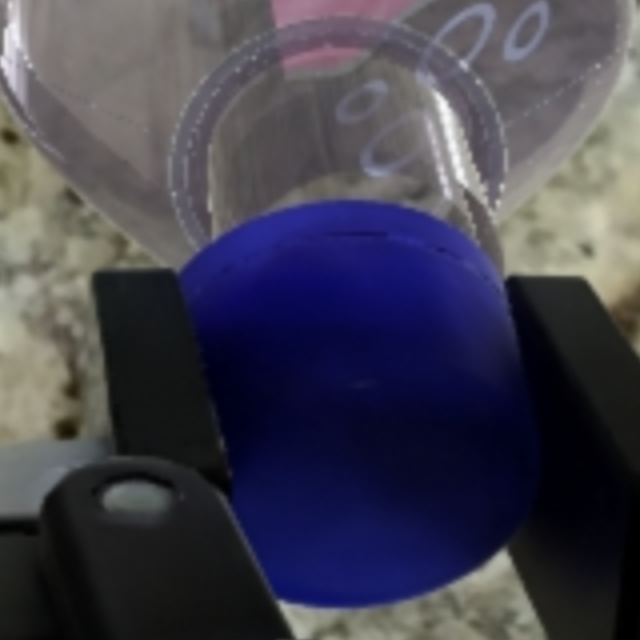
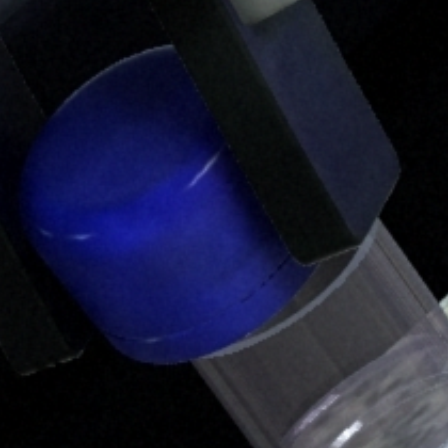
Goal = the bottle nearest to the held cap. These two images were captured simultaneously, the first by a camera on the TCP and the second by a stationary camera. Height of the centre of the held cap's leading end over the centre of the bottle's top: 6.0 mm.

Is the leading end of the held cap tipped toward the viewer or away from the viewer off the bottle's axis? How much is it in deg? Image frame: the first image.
Toward, 15.0 degrees

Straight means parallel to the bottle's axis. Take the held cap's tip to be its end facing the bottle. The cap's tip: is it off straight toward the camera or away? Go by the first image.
Toward, by 15.0°.
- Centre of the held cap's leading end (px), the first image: (329, 327)
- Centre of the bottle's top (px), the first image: (359, 280)
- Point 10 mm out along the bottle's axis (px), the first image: (372, 341)
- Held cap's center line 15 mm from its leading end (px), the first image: (353, 465)
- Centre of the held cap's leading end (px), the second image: (221, 254)
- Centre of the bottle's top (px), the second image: (277, 280)
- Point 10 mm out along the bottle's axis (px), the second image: (226, 208)
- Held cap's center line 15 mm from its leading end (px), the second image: (145, 165)
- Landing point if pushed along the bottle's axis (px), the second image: (251, 297)
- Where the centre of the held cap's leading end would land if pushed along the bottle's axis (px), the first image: (323, 290)
